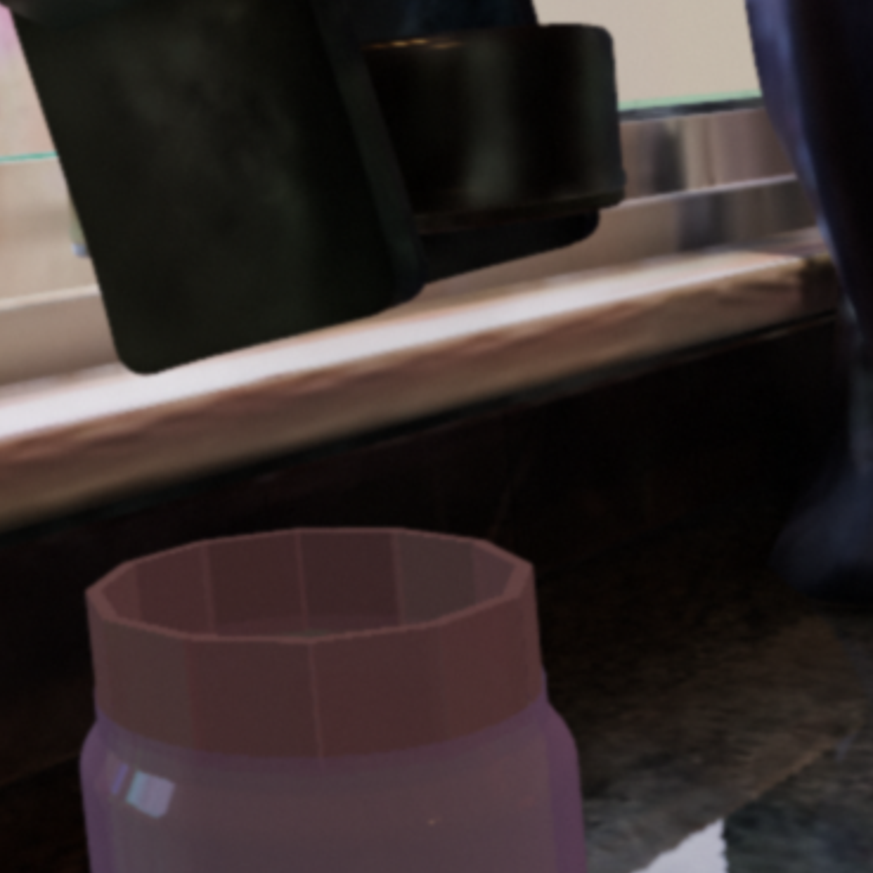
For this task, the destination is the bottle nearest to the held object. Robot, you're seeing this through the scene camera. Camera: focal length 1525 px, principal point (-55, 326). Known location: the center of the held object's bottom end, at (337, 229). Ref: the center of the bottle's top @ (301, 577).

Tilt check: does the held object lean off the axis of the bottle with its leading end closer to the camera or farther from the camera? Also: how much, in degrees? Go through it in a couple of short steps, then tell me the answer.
If it were straight, the held object would be seen about 88° from end-on
It's seen about 88° from end-on
Its tail end leans 88 - 88 = 0°
So: 0°
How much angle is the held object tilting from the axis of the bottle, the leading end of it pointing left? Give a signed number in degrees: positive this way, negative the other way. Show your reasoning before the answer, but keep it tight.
Leading end at (337, 229)
10 mm back along its center line: (326, 110)
If it were straight, that would be at (326, 110)
The difference has a component of 0.6 px right
At about 12.35 px/mm, that's 0.6 / 12.35 = 0.0 mm
Its tail end leans asin(0.0 / 10) = 0° that way
So: 0
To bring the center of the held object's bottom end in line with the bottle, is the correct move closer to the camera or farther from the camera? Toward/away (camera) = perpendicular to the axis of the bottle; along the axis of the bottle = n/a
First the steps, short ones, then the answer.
Leading end at (337, 229), bottle at (301, 577)
Gap along the axis ≈ 30.6 mm
Pushed straight on, it lands at (370, 585)
Its miss has a component of 10.8 px closer to the camera
Scale that way ≈ 2.99 px/mm
Offset = 10.8 / 2.99 = 3.6 mm
So: farther
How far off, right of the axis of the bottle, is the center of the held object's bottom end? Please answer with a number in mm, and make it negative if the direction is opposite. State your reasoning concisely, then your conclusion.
Leading end at (337, 229), bottle at (301, 577)
Gap along the axis ≈ 30.6 mm
Pushed straight on, it lands at (370, 585)
Its miss has a component of 68.5 px right
Scale that way ≈ 11.79 px/mm
Offset = 68.5 / 11.79 = 5.8 mm
So: 5.8
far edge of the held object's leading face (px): (331, 221)
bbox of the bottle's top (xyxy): [89, 527, 531, 642]
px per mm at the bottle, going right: 11.5
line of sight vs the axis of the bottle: 75°
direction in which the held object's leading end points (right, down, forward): [0.11, 0.99, 0.08]
